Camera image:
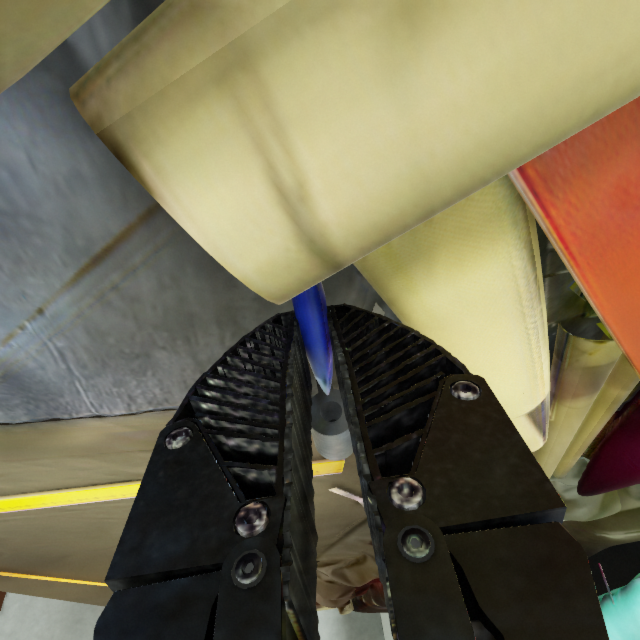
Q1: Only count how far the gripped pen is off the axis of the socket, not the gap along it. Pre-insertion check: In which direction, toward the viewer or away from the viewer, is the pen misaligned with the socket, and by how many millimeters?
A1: Away from the viewer, 5.8 mm
